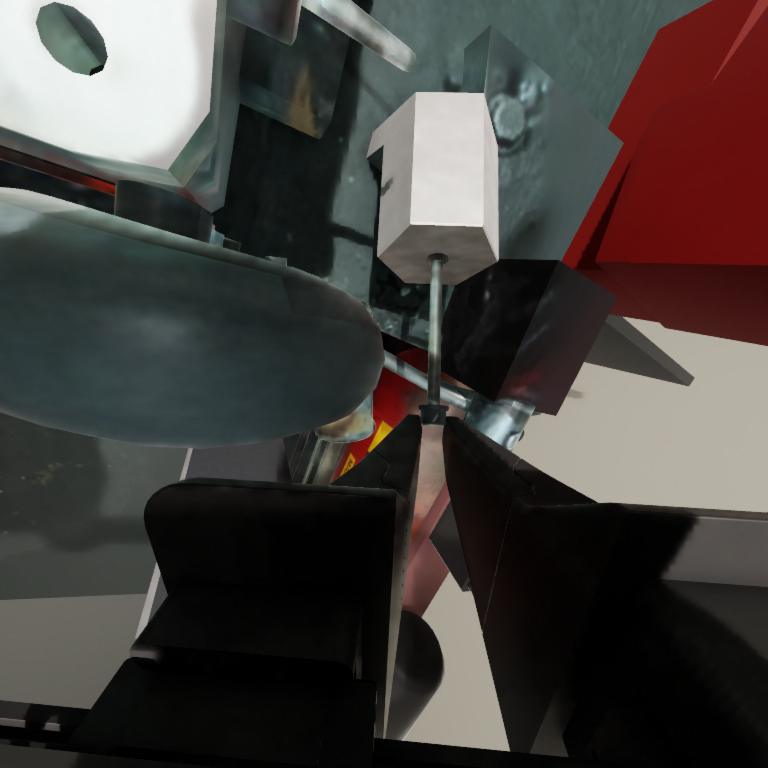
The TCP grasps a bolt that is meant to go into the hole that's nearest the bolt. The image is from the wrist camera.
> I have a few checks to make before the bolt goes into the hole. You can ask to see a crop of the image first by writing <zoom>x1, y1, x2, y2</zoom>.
<zoom>380, 220, 490, 330</zoom>
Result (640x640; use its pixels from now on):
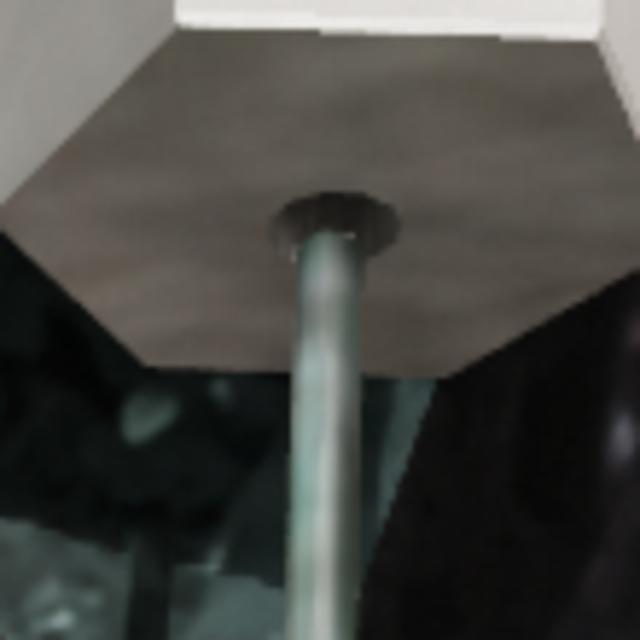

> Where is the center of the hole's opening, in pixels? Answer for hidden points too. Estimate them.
(333, 230)

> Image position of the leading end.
(329, 245)

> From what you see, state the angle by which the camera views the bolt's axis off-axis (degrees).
57 degrees

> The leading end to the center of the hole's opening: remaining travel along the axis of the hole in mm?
1.2 mm

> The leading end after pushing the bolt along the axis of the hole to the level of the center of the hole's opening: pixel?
(330, 228)

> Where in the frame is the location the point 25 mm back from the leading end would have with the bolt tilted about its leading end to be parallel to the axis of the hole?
(319, 618)

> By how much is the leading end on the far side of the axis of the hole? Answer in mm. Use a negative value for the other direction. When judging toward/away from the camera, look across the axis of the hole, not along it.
-0.2

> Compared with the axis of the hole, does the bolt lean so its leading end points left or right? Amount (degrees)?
0 degrees
